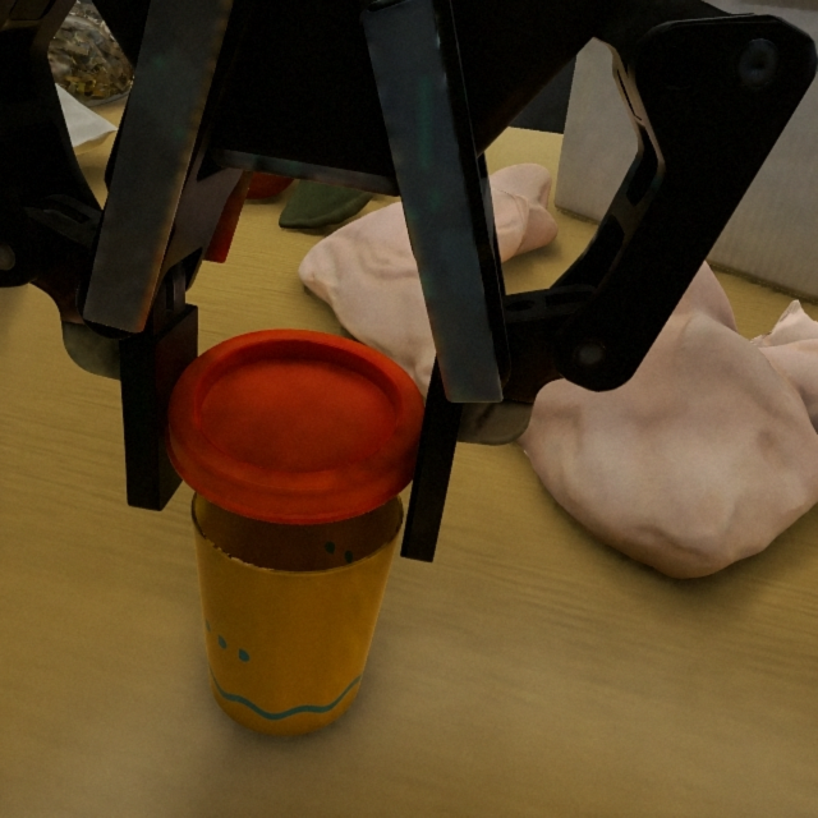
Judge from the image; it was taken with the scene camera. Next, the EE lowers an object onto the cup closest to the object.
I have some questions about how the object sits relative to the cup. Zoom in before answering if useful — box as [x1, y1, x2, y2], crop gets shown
[80, 280, 470, 670]
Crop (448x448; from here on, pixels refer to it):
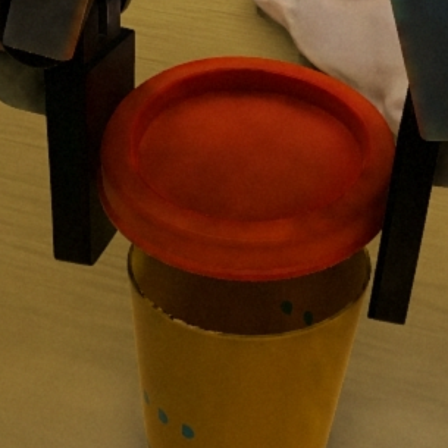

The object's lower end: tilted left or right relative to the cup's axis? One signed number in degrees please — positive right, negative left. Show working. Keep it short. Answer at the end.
Lower end at (251, 170)
10 mm back along its center line: (250, 126)
If it were straight, that would be at (252, 121)
The difference has a component of 1.5 px left
At about 5.93 px/mm, that's 1.5 / 5.93 = 0.3 mm
Its tail end leans asin(0.3 / 10) = 2° that way, so its lower end points right
Answer: 2

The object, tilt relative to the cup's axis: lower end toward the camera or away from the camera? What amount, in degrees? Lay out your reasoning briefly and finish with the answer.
Lower end at (251, 170)
10 mm back along its center line: (250, 126)
If it were straight, that would be at (252, 121)
The difference has a component of 4.7 px toward the camera
At about 2.87 px/mm, that's 4.7 / 2.87 = 1.6 mm
Its tail end leans asin(1.6 / 10) = 9° that way, so its lower end points away from the camera
Answer: Away, 9 deg
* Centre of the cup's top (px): (250, 255)
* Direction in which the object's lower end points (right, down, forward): [-0.08, 0.76, 0.64]
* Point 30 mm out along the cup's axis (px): (252, 116)

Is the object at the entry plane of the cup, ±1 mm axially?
No
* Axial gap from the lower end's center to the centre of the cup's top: 19.2 mm
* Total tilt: 9 deg
